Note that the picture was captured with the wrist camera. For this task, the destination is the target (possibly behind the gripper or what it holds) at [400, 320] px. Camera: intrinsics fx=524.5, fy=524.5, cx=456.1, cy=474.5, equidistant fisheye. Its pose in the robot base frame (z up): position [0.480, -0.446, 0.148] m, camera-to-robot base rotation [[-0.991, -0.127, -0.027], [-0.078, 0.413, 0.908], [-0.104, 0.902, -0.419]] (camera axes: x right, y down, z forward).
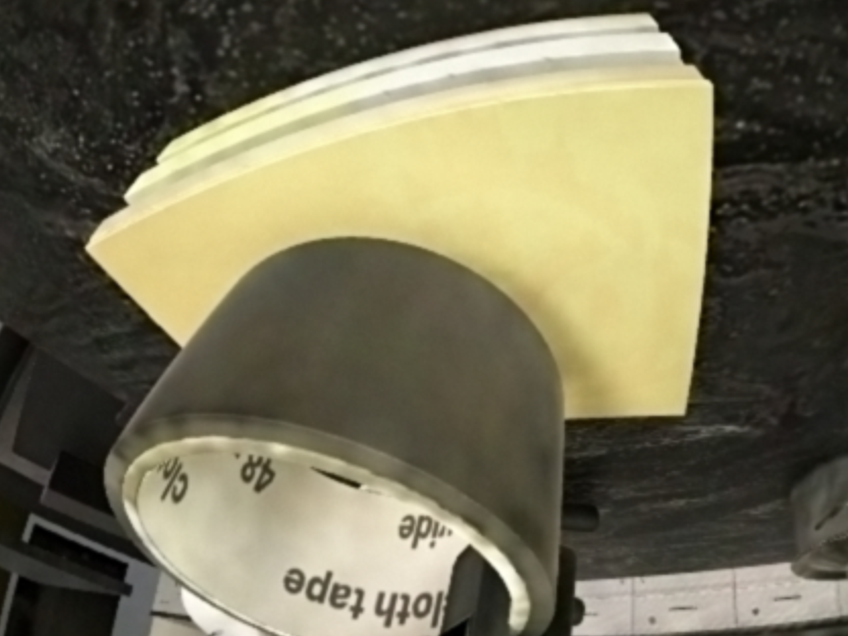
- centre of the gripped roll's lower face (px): (377, 403)
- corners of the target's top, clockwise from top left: (80, 250), (715, 83), (686, 415), (274, 437)
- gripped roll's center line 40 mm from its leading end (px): (327, 545)
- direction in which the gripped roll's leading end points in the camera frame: [0.16, -0.77, 0.62]
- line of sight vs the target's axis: 50°
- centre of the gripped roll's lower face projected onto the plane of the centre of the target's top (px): (396, 320)
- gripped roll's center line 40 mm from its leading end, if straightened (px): (346, 565)
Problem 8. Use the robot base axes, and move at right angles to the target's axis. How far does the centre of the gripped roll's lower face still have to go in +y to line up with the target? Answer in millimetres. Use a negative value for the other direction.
-0.1
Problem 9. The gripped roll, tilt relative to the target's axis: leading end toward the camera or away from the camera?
away
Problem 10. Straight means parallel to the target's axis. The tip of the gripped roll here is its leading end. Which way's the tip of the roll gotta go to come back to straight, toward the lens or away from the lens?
Toward
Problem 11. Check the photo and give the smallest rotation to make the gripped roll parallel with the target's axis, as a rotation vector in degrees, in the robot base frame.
[-13, -4, 0]
